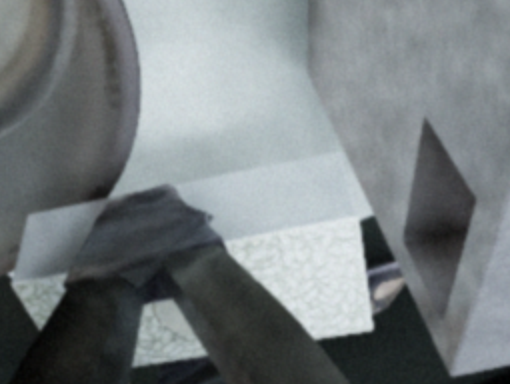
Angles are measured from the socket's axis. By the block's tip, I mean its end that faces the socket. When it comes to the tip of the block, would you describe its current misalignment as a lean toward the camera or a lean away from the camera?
Toward
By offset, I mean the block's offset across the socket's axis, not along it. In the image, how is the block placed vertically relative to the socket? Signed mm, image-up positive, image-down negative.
-0.8 mm
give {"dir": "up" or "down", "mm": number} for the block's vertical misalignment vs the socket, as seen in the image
{"dir": "down", "mm": 0.8}
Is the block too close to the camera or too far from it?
Too far
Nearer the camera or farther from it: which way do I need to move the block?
Nearer the camera.
